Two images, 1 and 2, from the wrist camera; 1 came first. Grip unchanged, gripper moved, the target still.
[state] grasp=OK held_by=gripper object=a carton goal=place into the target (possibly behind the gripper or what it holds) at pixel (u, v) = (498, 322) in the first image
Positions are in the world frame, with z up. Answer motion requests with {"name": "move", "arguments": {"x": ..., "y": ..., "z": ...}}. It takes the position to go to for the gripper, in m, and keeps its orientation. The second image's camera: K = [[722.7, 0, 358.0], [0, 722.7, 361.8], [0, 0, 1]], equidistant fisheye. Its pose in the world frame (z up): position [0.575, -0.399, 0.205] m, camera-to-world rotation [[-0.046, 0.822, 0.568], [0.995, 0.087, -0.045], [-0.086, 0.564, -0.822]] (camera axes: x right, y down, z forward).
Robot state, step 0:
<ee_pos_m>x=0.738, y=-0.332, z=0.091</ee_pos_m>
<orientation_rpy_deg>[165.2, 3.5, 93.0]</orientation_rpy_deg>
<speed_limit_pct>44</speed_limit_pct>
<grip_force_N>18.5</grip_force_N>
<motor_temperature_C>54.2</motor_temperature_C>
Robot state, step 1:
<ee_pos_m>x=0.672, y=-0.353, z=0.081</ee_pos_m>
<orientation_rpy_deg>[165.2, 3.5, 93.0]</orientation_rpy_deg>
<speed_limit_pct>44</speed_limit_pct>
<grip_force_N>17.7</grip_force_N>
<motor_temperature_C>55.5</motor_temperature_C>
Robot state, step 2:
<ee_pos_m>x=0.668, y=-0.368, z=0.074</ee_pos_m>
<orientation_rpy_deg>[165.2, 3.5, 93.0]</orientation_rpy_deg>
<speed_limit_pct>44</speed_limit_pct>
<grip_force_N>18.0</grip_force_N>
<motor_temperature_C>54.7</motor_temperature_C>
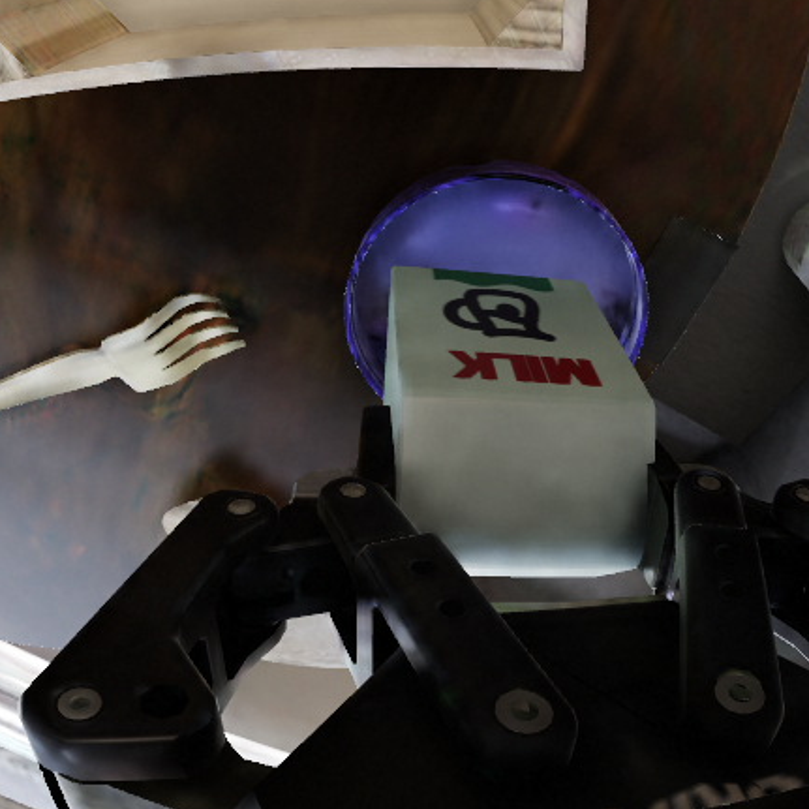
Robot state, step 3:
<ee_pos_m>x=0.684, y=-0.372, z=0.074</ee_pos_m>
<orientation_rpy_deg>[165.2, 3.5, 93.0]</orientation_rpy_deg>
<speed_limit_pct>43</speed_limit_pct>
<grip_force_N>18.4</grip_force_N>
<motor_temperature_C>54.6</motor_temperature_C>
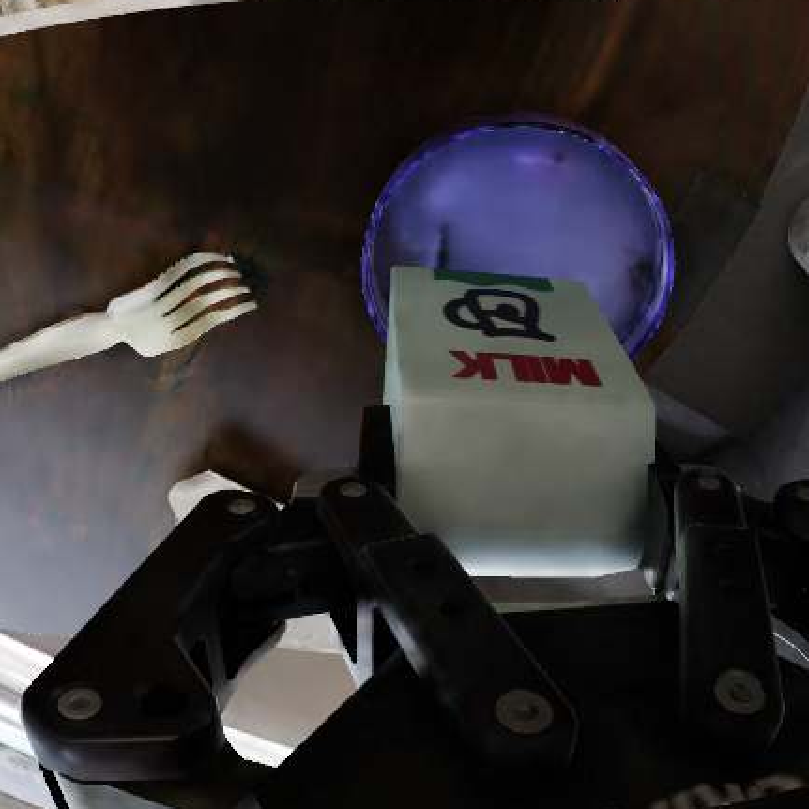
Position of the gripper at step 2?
x=0.668, y=-0.368, z=0.074

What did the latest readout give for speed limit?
43%
